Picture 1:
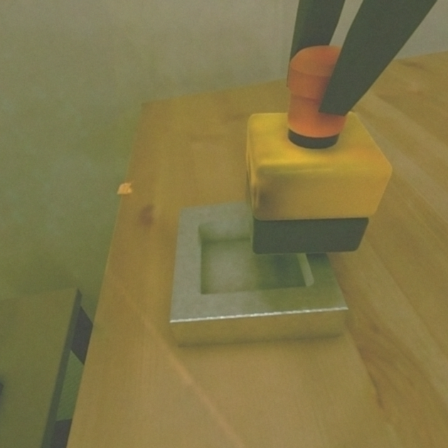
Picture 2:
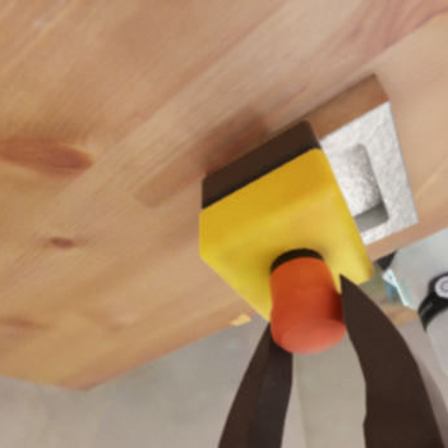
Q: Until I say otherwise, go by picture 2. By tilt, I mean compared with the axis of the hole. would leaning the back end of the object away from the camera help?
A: yes

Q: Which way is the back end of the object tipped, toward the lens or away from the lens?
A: Toward the lens

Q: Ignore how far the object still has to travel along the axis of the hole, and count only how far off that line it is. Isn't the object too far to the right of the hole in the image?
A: No

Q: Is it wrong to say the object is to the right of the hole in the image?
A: Yes

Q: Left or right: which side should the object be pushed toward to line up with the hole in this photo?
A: right

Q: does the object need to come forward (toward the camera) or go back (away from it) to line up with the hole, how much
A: back, 31 mm
